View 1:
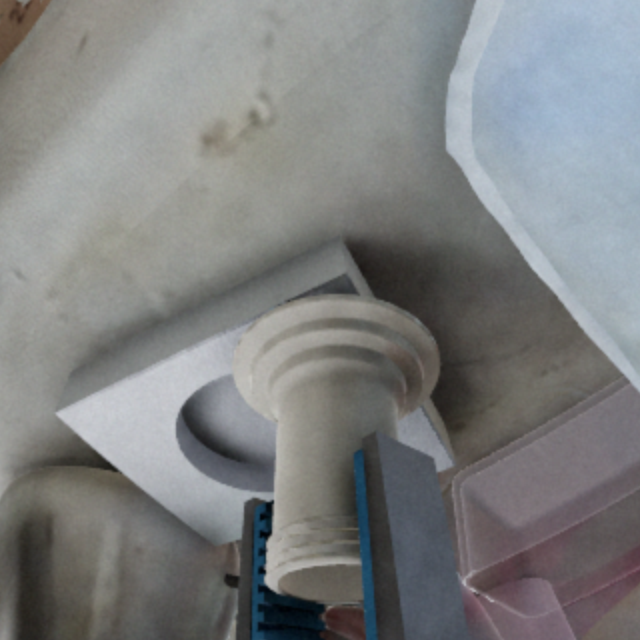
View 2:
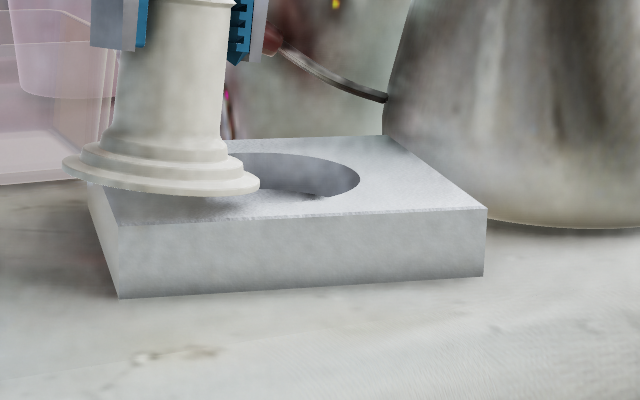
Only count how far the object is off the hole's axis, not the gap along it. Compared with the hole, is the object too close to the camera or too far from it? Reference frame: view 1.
Too close
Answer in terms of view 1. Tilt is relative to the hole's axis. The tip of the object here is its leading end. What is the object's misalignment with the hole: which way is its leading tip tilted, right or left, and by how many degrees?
Right, 4 degrees
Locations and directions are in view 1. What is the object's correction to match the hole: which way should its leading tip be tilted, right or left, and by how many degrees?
Left, 4 degrees
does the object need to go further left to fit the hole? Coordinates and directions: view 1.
yes
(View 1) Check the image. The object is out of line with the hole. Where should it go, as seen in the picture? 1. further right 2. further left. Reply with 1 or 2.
2
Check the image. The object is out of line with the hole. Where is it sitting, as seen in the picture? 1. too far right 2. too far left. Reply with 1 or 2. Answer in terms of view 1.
1
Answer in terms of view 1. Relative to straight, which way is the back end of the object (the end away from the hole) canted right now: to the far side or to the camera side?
Far side
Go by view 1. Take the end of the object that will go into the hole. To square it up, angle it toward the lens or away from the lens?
Away from the lens
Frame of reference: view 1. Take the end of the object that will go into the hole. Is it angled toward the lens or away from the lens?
Toward the lens
